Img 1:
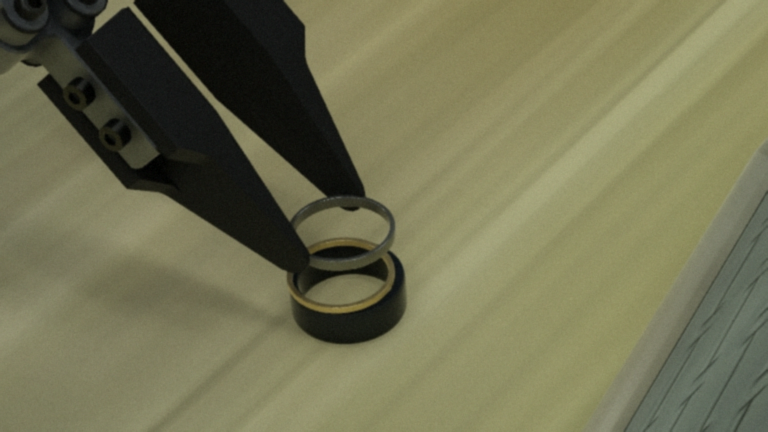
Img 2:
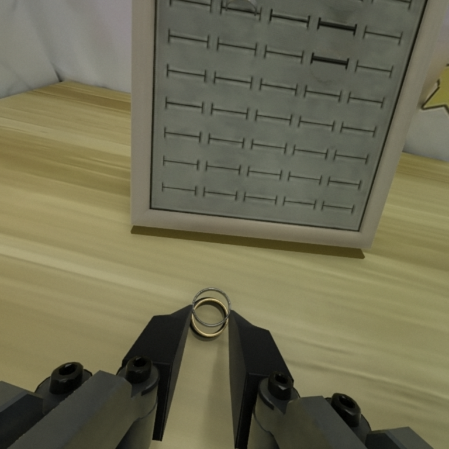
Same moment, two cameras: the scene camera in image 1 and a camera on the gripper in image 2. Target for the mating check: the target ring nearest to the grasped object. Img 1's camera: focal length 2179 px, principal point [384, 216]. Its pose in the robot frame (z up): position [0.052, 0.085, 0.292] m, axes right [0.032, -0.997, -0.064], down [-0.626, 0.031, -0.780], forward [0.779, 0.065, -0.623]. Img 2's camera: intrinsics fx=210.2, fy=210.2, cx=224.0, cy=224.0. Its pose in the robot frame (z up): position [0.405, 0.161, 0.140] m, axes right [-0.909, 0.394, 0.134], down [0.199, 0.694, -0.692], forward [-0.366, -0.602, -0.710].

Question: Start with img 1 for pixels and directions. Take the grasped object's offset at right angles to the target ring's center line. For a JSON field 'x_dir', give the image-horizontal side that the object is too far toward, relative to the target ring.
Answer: right

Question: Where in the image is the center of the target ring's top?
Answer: [340, 271]

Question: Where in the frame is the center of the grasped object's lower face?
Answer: [342, 236]

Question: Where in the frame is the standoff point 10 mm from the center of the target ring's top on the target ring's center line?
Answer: [336, 231]

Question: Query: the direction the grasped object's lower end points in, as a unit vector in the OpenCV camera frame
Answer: [0.07, 0.79, 0.61]

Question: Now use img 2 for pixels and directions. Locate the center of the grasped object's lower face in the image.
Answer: [211, 307]

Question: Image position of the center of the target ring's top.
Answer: [210, 315]

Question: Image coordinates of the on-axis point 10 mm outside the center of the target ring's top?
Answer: [211, 308]

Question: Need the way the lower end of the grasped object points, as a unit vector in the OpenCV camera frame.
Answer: [-0.12, 0.68, 0.72]

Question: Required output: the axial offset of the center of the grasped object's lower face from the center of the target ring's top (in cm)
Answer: 0.88 cm

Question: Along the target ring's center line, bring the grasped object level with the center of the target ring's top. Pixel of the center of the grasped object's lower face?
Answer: [209, 313]

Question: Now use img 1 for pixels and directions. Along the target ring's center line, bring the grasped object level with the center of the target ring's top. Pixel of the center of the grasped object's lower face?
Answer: [345, 271]

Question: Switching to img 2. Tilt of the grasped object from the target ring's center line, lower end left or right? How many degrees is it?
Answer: 0°

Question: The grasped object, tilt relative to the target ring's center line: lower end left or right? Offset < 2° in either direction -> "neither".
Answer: neither
